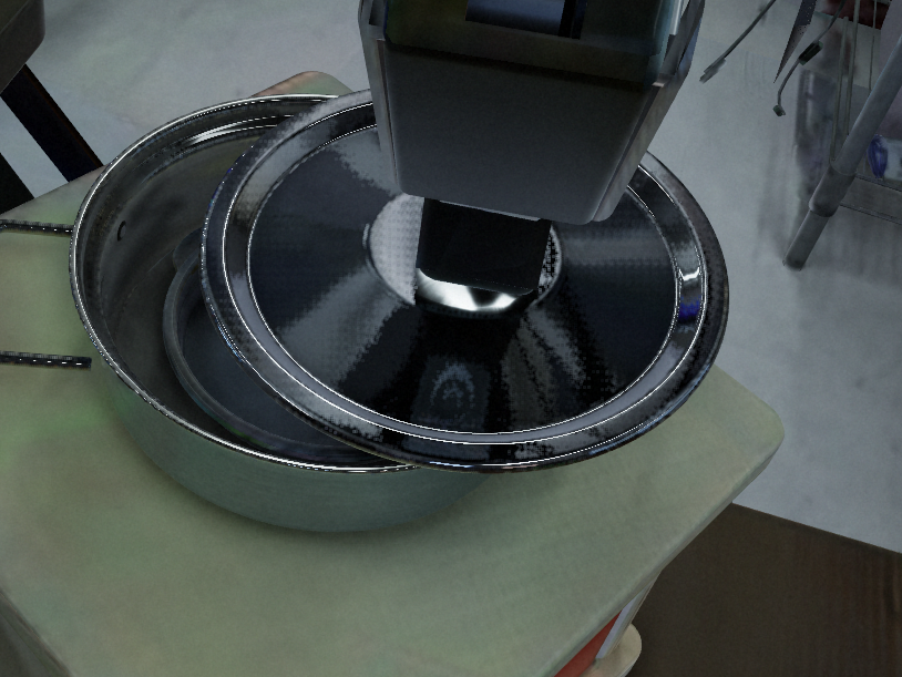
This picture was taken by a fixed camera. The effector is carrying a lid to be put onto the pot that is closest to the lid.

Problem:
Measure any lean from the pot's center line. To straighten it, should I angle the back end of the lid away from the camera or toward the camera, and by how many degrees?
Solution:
Away from the camera, 2 degrees

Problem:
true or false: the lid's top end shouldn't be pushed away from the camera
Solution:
false

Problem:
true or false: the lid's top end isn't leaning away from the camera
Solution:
true

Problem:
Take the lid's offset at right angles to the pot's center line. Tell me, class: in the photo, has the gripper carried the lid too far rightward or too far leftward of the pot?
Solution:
It has carried it too far rightward.

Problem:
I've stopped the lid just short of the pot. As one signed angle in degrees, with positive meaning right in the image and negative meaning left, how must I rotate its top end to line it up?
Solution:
4°

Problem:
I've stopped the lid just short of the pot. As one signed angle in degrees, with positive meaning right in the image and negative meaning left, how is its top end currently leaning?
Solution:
-4°
